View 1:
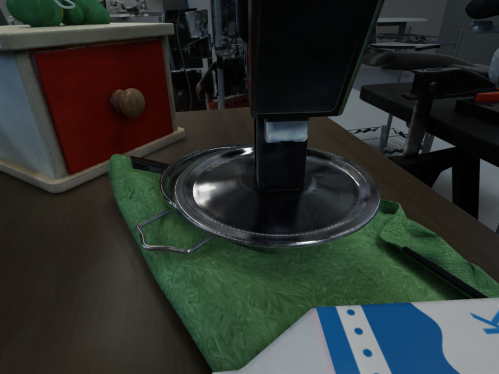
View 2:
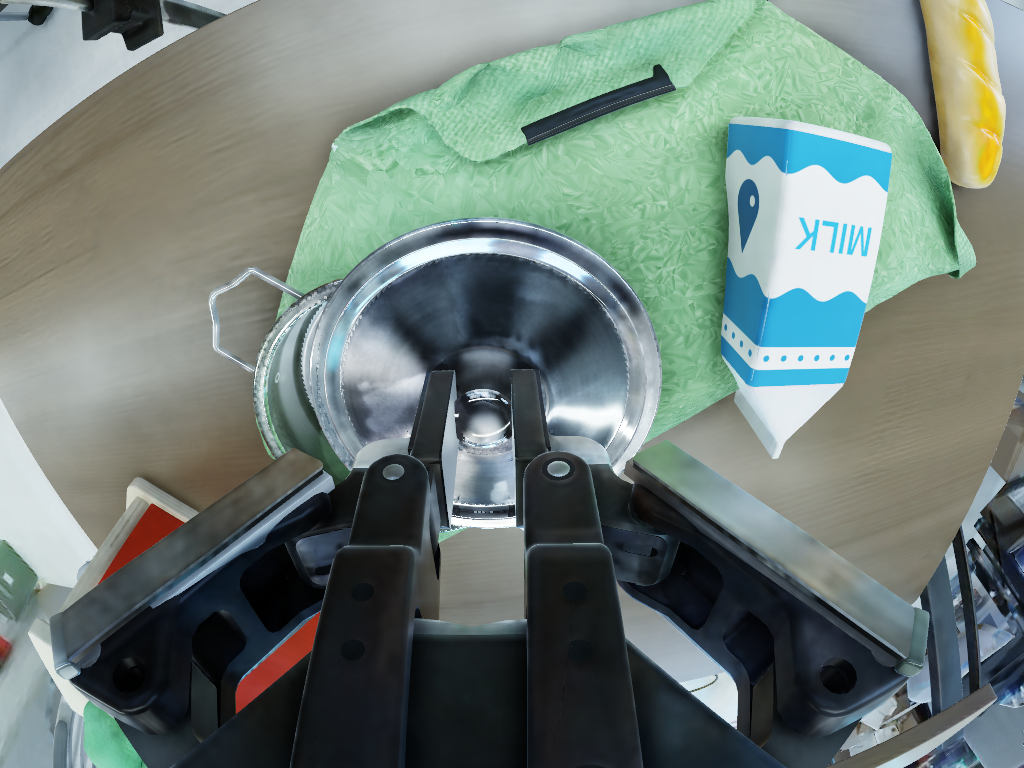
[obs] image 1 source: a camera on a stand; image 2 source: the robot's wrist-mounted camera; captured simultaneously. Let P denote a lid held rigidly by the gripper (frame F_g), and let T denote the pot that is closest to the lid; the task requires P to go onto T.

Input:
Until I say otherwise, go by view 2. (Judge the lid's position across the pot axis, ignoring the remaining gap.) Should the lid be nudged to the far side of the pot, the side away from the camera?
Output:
Yes

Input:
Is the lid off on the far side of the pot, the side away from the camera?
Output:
No

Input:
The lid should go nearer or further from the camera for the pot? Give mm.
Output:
Further, 21.3 mm.

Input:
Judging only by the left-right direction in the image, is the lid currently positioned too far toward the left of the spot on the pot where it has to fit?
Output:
No
